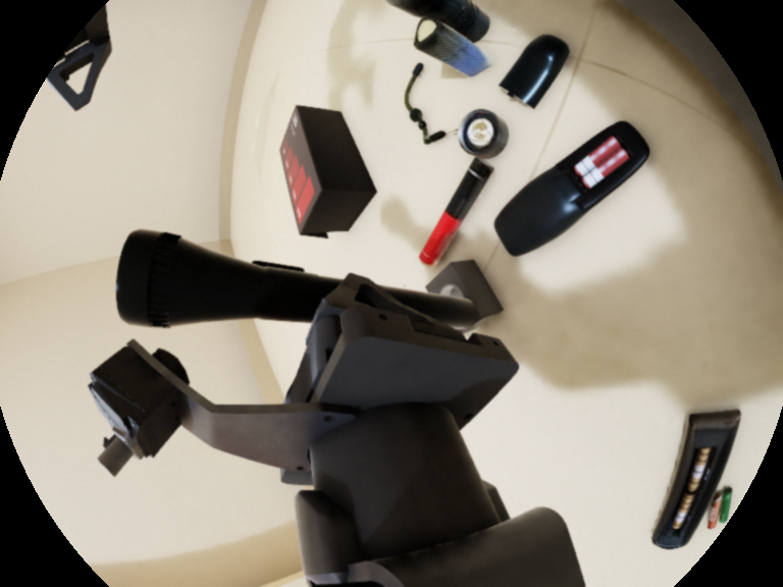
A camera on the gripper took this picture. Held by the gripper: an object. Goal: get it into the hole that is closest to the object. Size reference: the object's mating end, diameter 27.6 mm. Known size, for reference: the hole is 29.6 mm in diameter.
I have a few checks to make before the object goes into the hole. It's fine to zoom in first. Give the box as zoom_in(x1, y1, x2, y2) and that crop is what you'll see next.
zoom_in(390, 250, 530, 390)
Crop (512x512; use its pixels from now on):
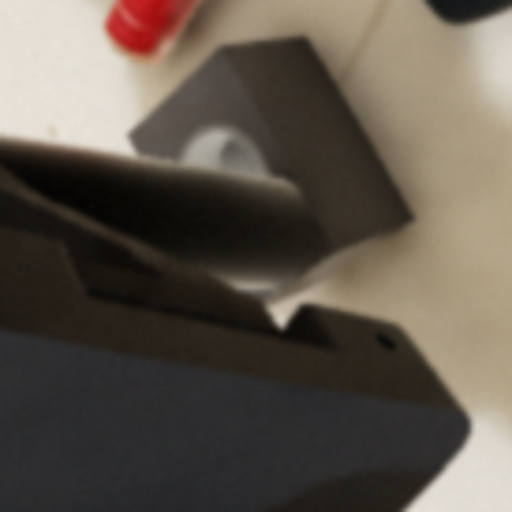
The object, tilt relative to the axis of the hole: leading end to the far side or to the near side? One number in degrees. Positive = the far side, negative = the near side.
5
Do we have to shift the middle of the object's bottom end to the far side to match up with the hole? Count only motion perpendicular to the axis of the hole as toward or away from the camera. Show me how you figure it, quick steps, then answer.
Leading end at (270, 233), hole at (223, 186)
Gap along the axis ≈ 7.7 mm
Pushed straight in, it lands at (288, 227)
Its miss has a component of 51.0 px to the near side
Scale that way ≈ 2.95 px/mm
Offset = 51.0 / 2.95 = 17.3 mm
=> Yes
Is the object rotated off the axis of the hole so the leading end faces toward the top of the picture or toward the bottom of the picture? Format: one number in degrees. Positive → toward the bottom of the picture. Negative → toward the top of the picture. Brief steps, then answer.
Leading end at (270, 233)
50 mm back along its center line: (129, 220)
If it were straight, that would be at (126, 281)
The difference has a component of 58.2 px toward the top of the picture
At about 4.68 px/mm, that's 58.2 / 4.68 = 12.4 mm
Its rear end leans asin(12.4 / 50) = 14° that way, so its leading end points toward the bottom of the picture
=> 14
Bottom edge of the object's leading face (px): (277, 288)
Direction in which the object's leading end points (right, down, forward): [0.78, 0.11, 0.62]
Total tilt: 15°
